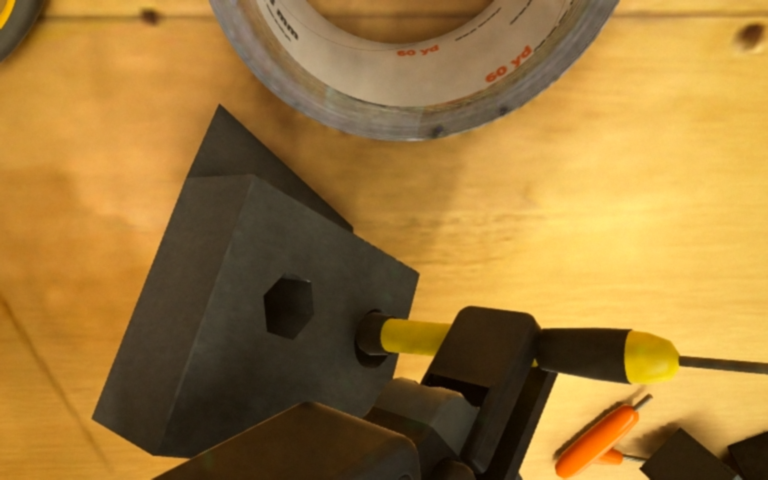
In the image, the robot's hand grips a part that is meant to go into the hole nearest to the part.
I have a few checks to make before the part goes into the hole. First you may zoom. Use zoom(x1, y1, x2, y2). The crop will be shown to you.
zoom(300, 250, 450, 400)
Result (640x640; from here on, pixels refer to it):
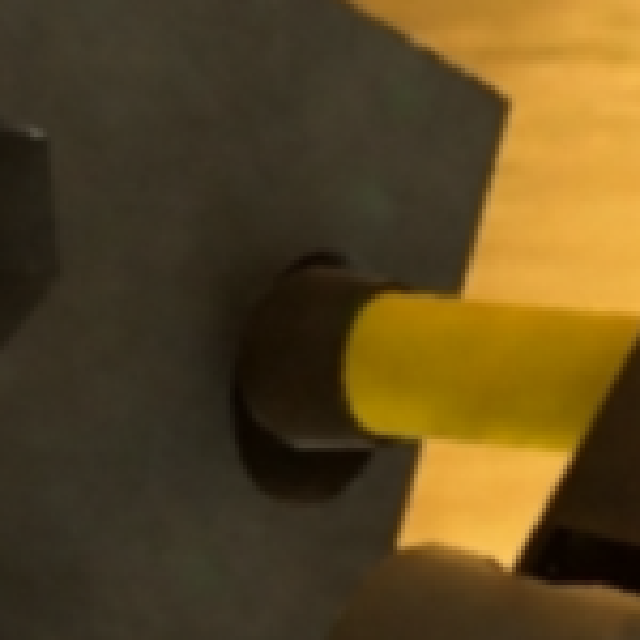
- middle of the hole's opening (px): x=318, y=378
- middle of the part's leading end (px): x=289, y=354
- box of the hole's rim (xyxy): [230, 250, 399, 508]
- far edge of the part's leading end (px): x=342, y=366
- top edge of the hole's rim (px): x=344, y=251
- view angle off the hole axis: 51°
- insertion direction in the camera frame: [-0.77, -0.04, 0.64]
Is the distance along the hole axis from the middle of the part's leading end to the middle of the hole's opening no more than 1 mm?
yes
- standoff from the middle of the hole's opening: 1 mm
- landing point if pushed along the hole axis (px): x=283, y=353
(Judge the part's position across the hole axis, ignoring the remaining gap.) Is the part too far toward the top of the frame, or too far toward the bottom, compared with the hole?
Too far toward the top
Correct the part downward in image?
Yes
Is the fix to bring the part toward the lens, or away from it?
Away from the lens, 4 mm.
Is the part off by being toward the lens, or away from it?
Toward the lens, 4 mm.
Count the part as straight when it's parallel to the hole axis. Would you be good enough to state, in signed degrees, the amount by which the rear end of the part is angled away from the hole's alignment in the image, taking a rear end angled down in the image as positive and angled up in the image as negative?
-5°
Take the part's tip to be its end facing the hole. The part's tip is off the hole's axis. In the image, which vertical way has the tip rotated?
Down
